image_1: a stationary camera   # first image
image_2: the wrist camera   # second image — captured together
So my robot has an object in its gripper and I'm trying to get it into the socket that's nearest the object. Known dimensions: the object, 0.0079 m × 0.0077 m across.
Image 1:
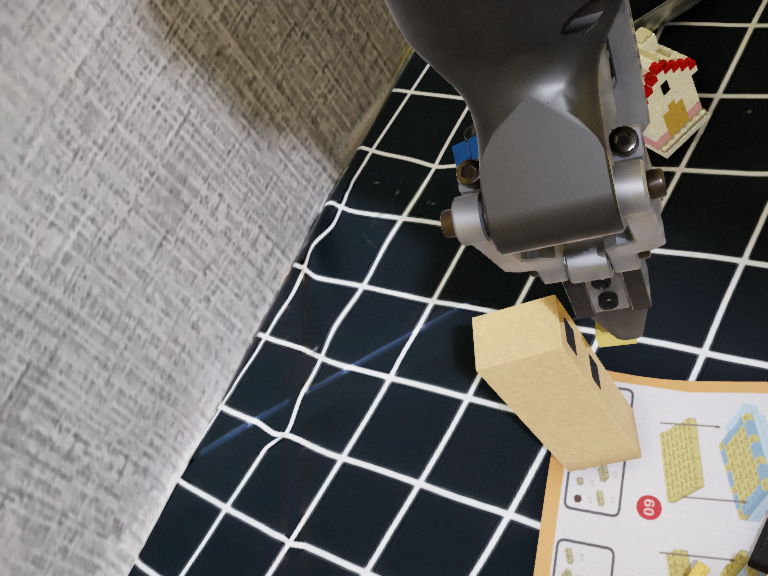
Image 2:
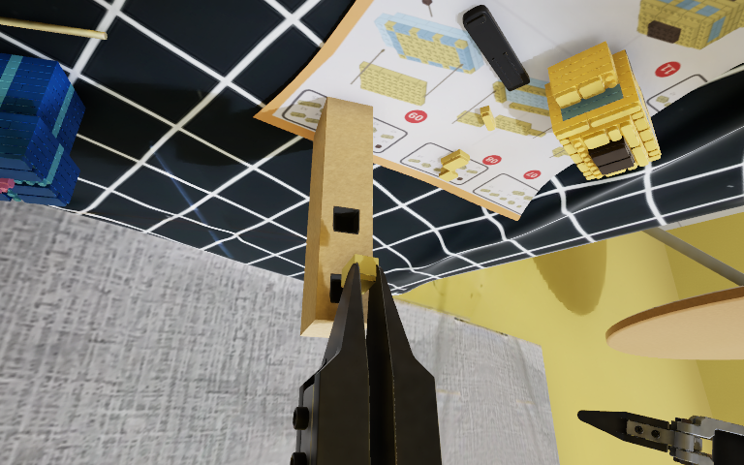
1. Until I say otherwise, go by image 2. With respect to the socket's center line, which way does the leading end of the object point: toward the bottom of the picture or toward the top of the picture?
down
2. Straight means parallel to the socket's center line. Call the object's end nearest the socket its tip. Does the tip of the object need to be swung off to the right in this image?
Yes.
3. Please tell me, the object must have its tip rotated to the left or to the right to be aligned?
To the right.
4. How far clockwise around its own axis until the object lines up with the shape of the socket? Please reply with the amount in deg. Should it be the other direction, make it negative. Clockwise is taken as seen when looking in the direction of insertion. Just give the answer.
-2
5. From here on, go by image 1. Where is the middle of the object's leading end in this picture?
(596, 330)
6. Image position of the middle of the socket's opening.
(570, 336)
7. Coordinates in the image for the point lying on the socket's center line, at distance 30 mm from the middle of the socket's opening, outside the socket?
(665, 311)
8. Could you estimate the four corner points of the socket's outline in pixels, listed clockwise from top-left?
(563, 317), (573, 330), (576, 355), (567, 341)
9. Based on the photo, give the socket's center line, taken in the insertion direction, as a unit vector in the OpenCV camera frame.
[-0.88, 0.27, 0.38]
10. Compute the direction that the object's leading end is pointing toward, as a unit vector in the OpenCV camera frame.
[-0.93, 0.13, 0.35]
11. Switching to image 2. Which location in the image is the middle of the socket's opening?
(344, 289)
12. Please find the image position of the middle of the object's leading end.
(352, 282)
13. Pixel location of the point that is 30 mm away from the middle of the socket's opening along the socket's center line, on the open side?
(371, 259)
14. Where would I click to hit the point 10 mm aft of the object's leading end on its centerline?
(364, 269)
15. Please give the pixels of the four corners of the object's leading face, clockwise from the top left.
(341, 269), (363, 273), (363, 295), (341, 291)
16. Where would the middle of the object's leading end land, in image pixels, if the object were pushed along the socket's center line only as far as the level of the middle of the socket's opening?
(345, 289)
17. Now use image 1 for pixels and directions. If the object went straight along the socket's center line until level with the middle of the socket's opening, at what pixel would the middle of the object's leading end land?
(570, 337)
